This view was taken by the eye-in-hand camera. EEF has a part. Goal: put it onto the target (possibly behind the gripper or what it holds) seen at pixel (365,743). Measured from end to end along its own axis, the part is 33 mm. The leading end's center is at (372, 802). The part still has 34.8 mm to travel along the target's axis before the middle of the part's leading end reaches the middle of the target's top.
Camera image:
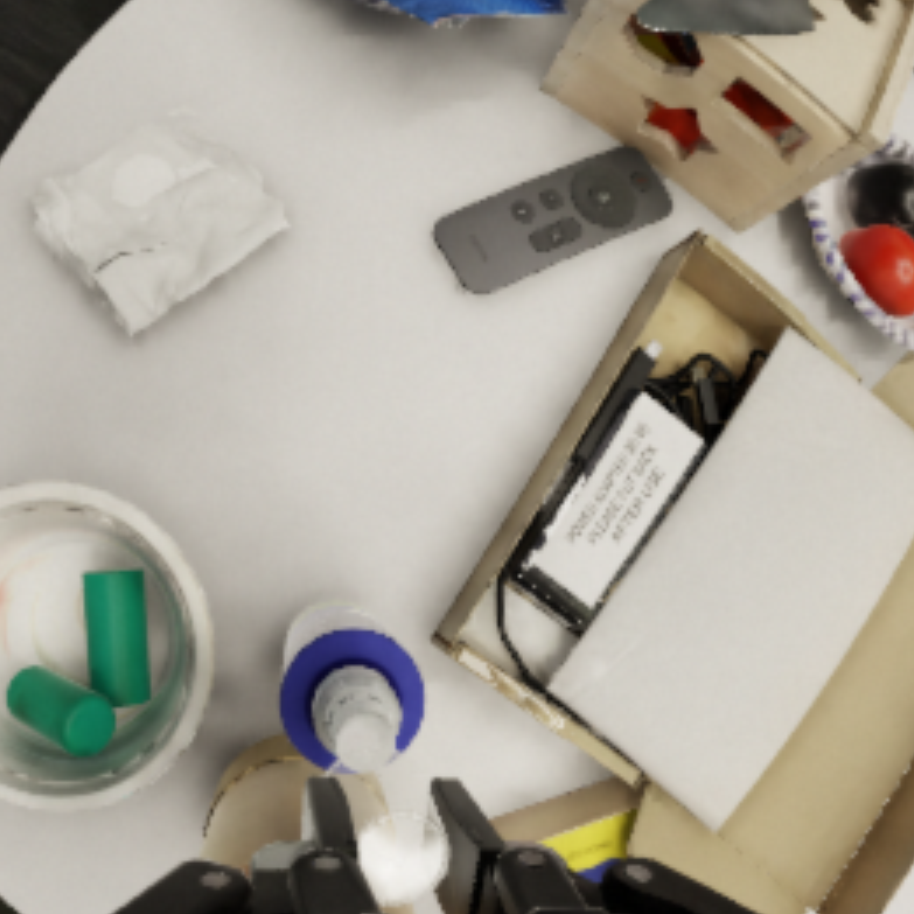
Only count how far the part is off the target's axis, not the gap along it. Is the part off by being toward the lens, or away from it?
Away from the lens, 4.5 mm.
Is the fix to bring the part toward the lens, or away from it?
Toward the lens, 4.5 mm.
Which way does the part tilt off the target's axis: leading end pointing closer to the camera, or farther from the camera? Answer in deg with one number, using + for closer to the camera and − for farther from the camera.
2
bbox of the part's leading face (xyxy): [314, 746, 428, 855]
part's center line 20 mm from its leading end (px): (387, 834)
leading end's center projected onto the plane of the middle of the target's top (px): (361, 760)
